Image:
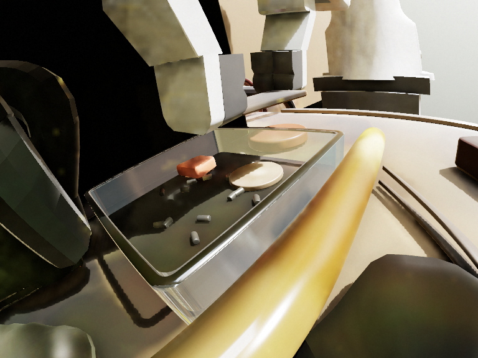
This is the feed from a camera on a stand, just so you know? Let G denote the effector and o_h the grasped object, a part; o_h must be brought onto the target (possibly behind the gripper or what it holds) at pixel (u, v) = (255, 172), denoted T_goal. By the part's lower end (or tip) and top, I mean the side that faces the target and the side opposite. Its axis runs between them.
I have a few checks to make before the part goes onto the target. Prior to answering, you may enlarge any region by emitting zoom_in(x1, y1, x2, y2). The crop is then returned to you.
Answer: zoom_in(160, 30, 350, 220)
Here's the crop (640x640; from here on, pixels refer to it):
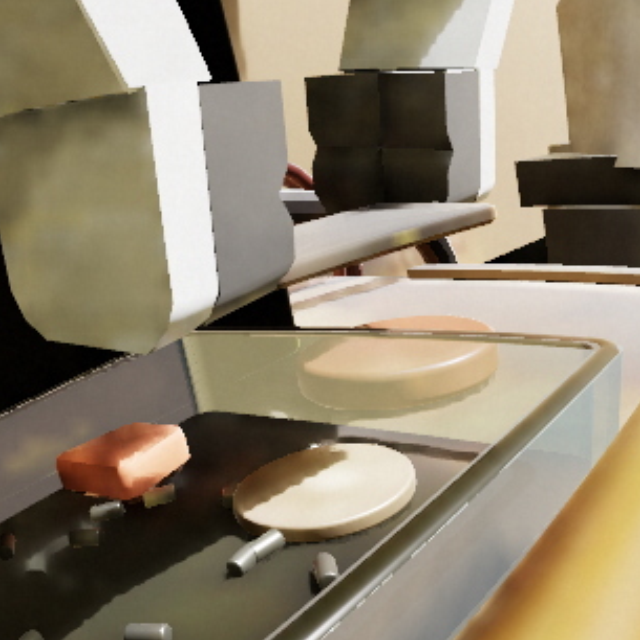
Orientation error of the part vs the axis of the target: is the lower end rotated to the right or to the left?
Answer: left
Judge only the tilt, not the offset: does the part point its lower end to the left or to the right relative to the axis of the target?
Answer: left
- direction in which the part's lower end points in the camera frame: [0.17, 0.87, 0.47]
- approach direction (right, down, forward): [0.21, 0.88, 0.43]
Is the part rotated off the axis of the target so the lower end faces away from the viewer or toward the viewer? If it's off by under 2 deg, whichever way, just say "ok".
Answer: away
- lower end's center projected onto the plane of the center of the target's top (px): (384, 470)
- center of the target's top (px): (321, 480)
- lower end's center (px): (344, 247)
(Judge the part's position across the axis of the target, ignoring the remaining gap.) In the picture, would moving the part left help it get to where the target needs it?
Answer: Yes
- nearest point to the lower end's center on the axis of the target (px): (276, 260)
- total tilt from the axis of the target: 3 deg
